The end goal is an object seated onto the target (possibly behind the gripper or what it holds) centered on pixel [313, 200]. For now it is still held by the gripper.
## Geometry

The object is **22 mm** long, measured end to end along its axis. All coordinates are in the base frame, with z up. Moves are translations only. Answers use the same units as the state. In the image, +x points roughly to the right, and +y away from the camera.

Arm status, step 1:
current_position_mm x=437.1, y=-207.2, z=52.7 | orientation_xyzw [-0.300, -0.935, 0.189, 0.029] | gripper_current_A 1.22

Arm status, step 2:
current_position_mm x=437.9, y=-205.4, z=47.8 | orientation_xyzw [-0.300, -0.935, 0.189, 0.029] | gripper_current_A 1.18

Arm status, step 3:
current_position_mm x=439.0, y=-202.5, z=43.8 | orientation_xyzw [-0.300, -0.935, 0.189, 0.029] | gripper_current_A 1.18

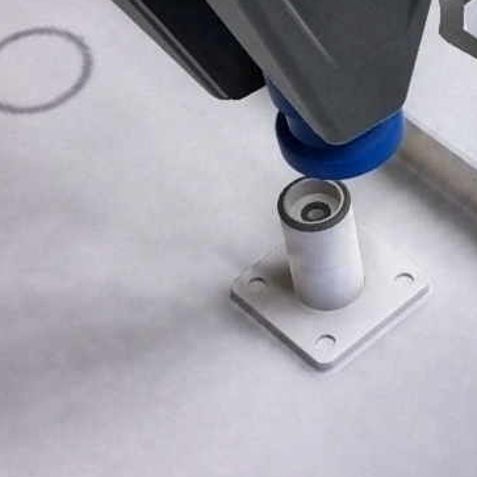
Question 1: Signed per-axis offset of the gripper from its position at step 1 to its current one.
x=1.9, y=4.7, z=-8.9
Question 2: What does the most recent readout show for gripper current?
1.18 A
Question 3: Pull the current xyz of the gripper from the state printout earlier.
x=439.0, y=-202.5, z=43.8
